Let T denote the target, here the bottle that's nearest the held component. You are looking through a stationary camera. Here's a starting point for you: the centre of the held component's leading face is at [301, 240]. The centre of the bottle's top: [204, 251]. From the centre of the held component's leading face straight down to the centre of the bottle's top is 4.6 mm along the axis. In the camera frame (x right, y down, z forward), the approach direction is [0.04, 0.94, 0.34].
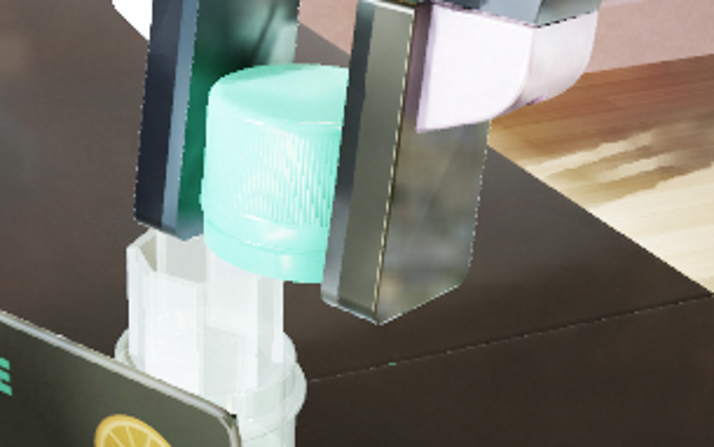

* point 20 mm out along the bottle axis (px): [204, 109]
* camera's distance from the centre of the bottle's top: 20.4 cm
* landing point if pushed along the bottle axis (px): [300, 273]
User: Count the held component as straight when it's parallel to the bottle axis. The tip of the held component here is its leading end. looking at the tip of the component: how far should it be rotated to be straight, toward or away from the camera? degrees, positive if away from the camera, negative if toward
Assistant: +3°
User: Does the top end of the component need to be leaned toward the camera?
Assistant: Yes
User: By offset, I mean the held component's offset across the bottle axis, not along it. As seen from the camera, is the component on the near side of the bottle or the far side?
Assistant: near
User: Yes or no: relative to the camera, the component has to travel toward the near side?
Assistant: No
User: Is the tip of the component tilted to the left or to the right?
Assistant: The tip is tilted to the left.
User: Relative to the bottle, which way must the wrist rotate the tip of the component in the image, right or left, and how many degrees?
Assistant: Right, 2 degrees
